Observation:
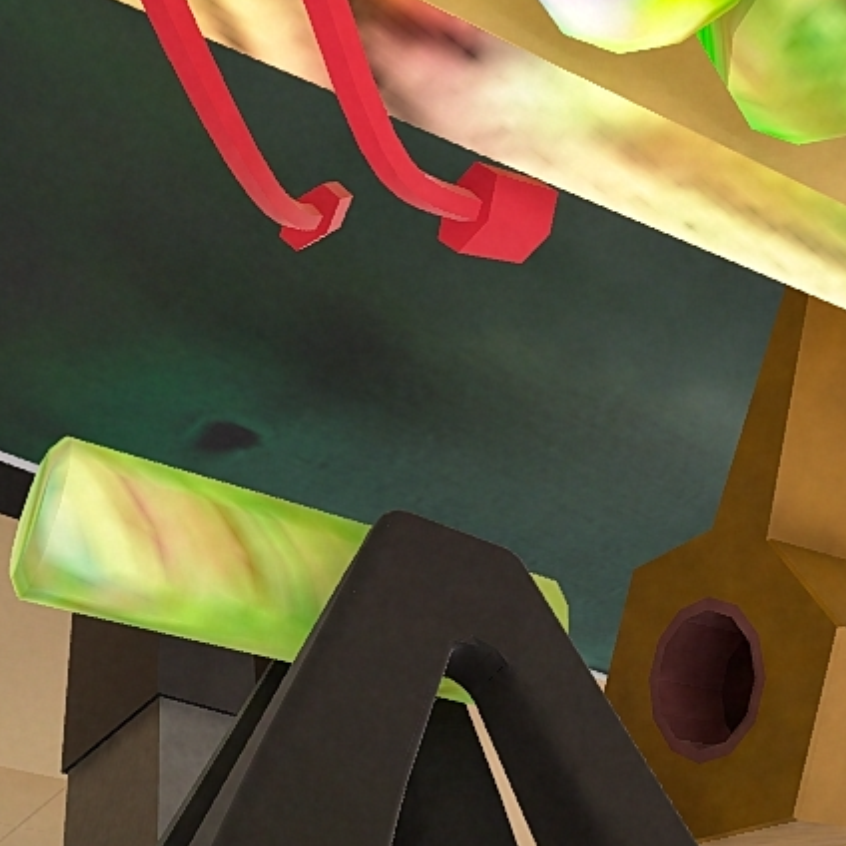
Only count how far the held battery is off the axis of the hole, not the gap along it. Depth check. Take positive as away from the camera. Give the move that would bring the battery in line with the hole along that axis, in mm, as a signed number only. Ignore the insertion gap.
+3
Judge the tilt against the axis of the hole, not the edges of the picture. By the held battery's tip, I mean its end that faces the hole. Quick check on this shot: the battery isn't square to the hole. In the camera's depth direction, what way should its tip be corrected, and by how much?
Away from the camera, 2°
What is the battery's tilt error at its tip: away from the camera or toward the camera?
The tip is off by 2° toward the camera.
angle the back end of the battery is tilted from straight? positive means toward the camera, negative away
-2°
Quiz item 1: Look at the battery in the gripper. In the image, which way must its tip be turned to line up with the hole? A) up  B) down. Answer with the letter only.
A
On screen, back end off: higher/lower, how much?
Higher, 3°
